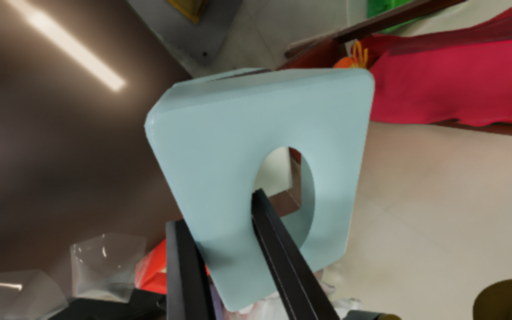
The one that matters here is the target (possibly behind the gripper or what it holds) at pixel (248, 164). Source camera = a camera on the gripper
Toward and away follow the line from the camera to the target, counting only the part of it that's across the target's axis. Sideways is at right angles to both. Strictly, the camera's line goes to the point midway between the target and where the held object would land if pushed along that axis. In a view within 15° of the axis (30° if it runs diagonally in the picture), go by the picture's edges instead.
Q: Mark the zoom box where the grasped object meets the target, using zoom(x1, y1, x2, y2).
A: zoom(100, 0, 370, 270)
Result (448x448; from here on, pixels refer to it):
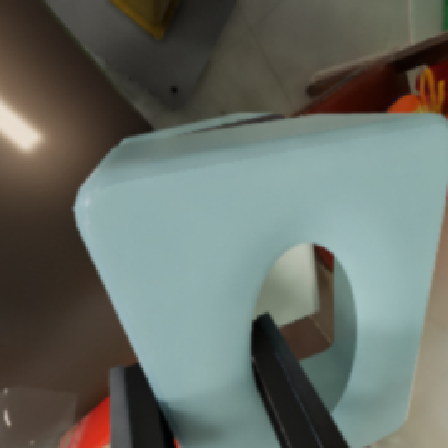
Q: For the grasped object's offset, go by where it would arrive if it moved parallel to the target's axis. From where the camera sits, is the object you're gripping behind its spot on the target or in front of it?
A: Behind
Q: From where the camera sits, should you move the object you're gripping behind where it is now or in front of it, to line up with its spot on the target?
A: In front
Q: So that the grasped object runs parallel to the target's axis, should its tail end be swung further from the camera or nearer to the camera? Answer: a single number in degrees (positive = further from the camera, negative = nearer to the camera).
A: 1
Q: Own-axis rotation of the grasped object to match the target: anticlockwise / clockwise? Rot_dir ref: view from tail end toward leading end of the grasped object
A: anticlockwise
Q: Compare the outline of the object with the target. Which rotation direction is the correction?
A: Counterclockwise
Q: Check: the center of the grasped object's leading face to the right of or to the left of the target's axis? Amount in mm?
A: right, 1 mm
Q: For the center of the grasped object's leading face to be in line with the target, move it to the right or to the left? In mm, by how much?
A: left, 1 mm
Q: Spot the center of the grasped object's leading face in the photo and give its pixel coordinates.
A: [253, 279]
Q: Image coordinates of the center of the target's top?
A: [245, 272]
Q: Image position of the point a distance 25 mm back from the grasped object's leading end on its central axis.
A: [269, 301]
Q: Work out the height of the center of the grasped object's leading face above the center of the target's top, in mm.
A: 4 mm
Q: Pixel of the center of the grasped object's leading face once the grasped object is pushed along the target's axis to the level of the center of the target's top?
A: [251, 276]
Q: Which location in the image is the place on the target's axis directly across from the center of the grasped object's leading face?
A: [247, 275]
